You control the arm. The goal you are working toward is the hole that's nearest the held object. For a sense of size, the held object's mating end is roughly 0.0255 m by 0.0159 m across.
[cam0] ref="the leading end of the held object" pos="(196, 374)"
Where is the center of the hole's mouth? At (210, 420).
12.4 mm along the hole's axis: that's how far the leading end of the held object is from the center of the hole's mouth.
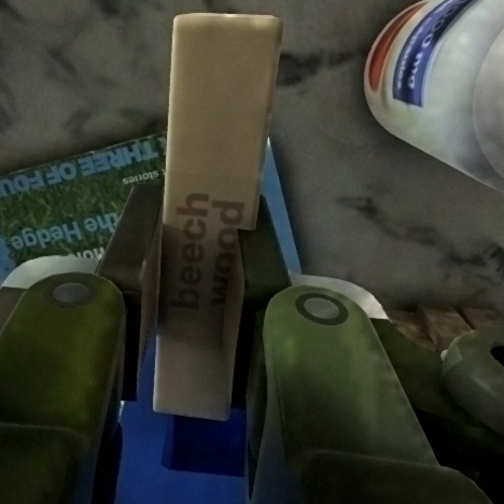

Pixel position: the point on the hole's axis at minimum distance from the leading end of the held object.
(212, 374)
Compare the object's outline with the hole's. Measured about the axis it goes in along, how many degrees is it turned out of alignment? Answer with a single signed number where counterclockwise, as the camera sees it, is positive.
-2 degrees
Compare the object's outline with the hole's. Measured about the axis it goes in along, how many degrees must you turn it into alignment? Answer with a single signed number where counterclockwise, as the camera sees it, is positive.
+2 degrees
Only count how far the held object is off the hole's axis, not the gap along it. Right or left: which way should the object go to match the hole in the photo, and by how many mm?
Right, 3.6 mm
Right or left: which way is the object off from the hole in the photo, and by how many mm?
Left, 3.6 mm
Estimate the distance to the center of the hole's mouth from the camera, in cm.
12.1 cm
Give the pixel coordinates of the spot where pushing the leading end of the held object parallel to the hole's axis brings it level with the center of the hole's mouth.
(194, 419)
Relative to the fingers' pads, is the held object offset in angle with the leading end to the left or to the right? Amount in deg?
Right, 2°
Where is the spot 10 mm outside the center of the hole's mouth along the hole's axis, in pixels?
(212, 384)
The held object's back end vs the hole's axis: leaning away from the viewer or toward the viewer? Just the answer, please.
Toward
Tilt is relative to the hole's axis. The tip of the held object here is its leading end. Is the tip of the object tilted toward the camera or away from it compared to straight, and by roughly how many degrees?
Away from the camera, 5°
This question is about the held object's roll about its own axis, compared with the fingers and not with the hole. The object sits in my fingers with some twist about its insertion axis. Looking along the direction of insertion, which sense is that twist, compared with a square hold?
Clockwise
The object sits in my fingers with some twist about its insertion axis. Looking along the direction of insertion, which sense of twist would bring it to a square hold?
Counterclockwise
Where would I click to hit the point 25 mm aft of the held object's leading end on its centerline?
(202, 276)
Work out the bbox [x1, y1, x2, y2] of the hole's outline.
[159, 376, 255, 479]
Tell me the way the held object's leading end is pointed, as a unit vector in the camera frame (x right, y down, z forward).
[-0.03, 0.92, 0.38]
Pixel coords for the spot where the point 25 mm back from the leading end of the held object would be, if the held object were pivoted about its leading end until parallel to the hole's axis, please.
(200, 271)
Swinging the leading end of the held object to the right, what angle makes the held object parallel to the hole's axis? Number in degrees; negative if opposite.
+1
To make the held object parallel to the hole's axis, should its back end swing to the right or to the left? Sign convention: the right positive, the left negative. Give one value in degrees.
-1
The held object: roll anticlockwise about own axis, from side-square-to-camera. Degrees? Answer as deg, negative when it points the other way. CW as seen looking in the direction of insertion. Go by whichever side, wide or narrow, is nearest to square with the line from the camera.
-3
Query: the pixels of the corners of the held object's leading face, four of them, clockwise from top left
(170, 334), (232, 341), (228, 424), (152, 413)
